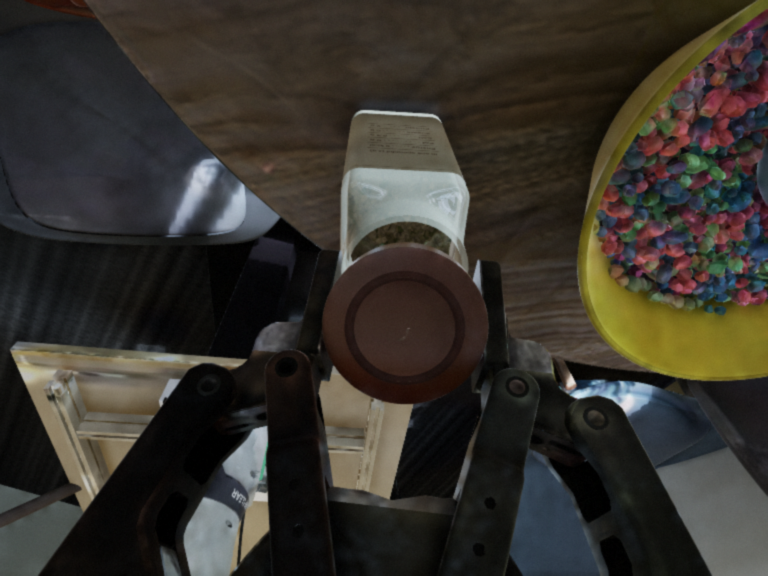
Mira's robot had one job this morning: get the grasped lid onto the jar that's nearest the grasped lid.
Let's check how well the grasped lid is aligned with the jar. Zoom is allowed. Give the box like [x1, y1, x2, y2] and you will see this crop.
[250, 150, 560, 460]
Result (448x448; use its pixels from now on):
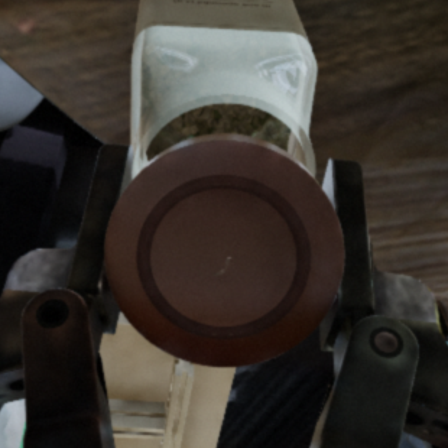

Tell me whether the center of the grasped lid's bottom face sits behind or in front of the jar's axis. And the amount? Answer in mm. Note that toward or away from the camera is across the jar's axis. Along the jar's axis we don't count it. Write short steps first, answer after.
Leading end at [223, 240], jar at [223, 177]
Gap along the axis ≈ 11.3 mm
Pushed straight on, it lands at [221, 207]
Its miss has a component of 30.1 px away from the viewer
Scale that way ≈ 3.83 px/mm
Offset = 30.1 / 3.83 = 7.9 mm
So: behind, 7.9 mm

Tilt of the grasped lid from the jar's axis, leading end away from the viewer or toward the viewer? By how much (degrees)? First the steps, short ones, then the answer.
Leading end at [223, 240]
10 mm back along its center line: [223, 256]
If it were straight, that would be at [226, 274]
The difference has a component of 15.6 px toward the viewer
At about 3.97 px/mm, that's 15.6 / 3.97 = 3.9 mm
Its back end leans asin(3.9 / 10) = 23° that way, so its leading end points away from the viewer
So: away, 23°

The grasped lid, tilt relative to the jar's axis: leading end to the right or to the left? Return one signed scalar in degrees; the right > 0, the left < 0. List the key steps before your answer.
Leading end at [223, 240]
10 mm back along its center line: [223, 256]
If it were straight, that would be at [226, 274]
The difference has a component of 2.0 px to the left
At about 5.29 px/mm, that's 2.0 / 5.29 = 0.4 mm
Its back end leans asin(0.4 / 10) = 2° that way, so its leading end points to the right
So: 2

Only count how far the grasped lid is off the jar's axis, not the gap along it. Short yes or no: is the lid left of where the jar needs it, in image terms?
Yes

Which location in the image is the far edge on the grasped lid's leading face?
[231, 342]

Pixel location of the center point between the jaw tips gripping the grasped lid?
[230, 172]

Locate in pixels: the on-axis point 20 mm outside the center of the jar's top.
[229, 237]

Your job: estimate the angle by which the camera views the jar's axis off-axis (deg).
34°

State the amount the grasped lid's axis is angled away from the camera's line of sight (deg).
17°

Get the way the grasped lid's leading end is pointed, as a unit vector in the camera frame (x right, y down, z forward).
[0.06, -0.22, 0.97]

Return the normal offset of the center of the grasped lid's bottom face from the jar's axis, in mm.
7.9 mm
